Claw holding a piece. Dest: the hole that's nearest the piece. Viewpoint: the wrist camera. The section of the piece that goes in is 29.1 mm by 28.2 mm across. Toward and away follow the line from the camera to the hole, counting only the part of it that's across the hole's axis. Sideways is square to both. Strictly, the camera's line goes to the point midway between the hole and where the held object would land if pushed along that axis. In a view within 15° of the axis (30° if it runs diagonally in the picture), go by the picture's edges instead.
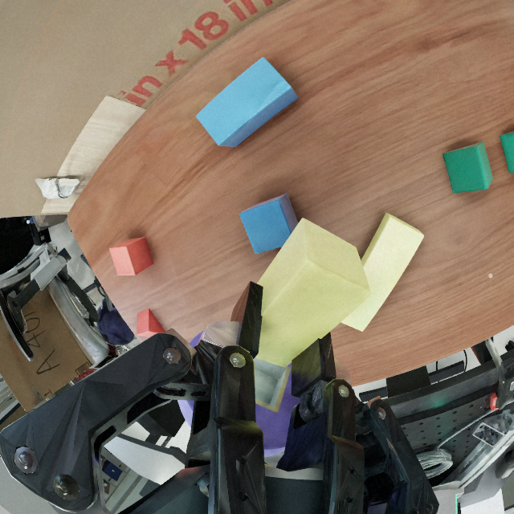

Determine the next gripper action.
Swing the piece's tail end 10 degrees left and 6 degrees away from the camera, pivoting on its leading end. Twist it 15 degrees clockwise, as seen from its tail end. Move the piece 9 mm right and 3 mm toward the camera. Then guide it straight in.
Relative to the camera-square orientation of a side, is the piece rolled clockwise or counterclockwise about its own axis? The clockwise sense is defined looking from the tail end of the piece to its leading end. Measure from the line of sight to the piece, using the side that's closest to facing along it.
counterclockwise
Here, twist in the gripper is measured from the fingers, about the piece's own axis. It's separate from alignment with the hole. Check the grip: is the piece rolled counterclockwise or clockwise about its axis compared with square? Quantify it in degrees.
counterclockwise, 1 degree
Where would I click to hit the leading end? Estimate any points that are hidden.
(262, 335)
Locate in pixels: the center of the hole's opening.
(258, 376)
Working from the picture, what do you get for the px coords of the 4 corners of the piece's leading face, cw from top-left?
(241, 304), (287, 322), (285, 368), (231, 350)
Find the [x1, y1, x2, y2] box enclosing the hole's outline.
[225, 348, 286, 407]
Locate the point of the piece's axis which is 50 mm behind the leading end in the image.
(321, 270)
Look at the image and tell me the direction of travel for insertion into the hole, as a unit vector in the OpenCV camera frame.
[-0.33, 0.82, 0.46]
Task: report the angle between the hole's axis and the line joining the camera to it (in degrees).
38 degrees
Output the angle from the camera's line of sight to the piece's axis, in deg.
41 degrees
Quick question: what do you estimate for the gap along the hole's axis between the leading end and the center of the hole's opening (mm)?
28 mm
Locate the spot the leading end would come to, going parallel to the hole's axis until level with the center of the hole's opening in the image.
(245, 365)
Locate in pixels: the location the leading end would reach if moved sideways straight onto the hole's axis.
(276, 347)
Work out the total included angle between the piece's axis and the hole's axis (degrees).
12 degrees
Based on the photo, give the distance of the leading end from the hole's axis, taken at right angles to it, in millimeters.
10 mm
